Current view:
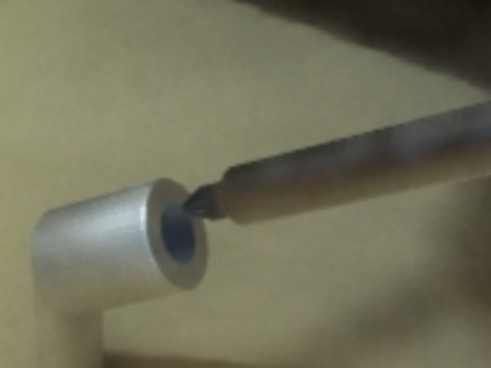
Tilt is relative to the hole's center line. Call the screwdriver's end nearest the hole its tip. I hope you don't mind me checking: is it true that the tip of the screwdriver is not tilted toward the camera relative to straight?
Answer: Yes

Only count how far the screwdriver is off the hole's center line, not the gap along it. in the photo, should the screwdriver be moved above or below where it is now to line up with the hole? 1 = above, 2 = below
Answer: 2

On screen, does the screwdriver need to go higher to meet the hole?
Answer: No

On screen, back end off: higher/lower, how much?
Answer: Lower, 1.6°
